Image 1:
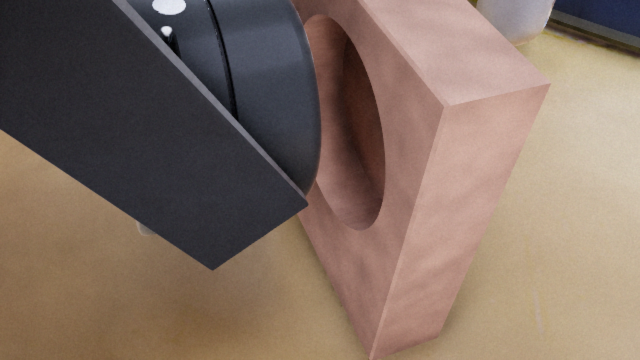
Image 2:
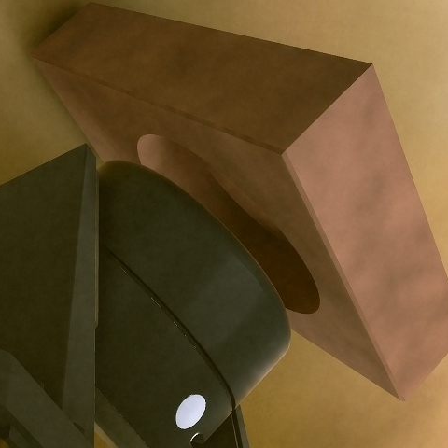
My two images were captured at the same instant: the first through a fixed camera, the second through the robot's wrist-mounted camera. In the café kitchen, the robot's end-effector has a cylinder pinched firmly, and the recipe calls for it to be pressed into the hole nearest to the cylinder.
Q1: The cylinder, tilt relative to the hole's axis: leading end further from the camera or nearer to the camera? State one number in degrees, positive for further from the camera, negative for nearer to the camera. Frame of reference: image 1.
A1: 0
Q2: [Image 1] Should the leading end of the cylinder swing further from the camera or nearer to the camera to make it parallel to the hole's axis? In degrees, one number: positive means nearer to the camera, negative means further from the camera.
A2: 0
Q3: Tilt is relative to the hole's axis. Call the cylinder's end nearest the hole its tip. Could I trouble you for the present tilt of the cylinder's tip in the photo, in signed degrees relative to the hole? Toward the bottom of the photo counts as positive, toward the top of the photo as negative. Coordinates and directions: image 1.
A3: +3°
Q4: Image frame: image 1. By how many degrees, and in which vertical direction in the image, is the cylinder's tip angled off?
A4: 3° down
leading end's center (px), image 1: x=286, y=94
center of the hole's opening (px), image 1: x=333, y=125
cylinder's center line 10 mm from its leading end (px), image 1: x=247, y=99
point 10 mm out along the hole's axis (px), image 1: x=297, y=133
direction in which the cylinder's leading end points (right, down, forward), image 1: [0.93, -0.17, 0.32]
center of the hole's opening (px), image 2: x=222, y=225
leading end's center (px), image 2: x=197, y=250
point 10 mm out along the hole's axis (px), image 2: x=193, y=255
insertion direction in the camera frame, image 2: [0.71, -0.67, 0.21]
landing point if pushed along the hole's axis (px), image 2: x=231, y=216
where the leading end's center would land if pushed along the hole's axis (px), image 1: x=325, y=86
